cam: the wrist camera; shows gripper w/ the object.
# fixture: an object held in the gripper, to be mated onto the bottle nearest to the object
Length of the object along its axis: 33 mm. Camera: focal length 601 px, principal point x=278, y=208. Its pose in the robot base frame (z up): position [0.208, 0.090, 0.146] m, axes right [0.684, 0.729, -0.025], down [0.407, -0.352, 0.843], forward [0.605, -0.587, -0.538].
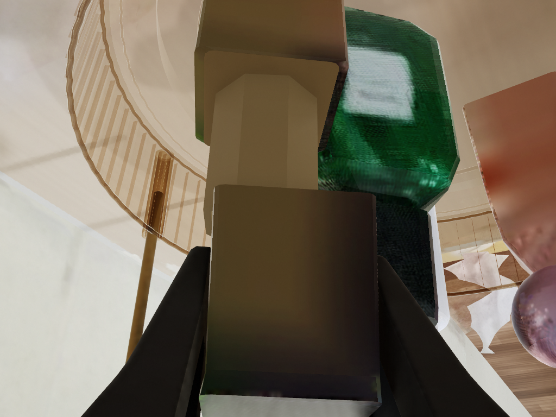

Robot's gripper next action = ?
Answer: Tilt the object's tail end 3° closer to the camera, pivoting on its leading end. Move the object 5.4 mm left and 3.0 mm farther from the camera. Then push it straight on.
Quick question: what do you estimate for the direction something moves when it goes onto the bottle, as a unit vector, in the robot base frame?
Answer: [0.00, 0.00, -1.00]
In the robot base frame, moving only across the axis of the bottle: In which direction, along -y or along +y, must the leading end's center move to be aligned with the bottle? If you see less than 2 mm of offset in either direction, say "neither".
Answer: -y
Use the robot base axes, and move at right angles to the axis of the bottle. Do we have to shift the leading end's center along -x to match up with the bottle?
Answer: yes
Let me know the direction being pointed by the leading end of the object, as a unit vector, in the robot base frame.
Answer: [-0.04, 0.03, -1.00]
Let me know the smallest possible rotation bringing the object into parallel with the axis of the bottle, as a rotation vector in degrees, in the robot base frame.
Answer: [-2, -2, 0]
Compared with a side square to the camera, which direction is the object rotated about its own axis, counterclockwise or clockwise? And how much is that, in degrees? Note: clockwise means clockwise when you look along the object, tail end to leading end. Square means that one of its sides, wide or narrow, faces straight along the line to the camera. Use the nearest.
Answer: clockwise, 5°
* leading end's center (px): x=288, y=231
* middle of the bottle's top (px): x=260, y=224
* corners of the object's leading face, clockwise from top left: x=213, y=183, x=378, y=193, x=346, y=268, x=216, y=261
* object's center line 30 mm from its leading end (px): x=285, y=393
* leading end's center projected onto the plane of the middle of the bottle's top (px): x=288, y=217
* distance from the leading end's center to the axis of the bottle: 6.2 mm
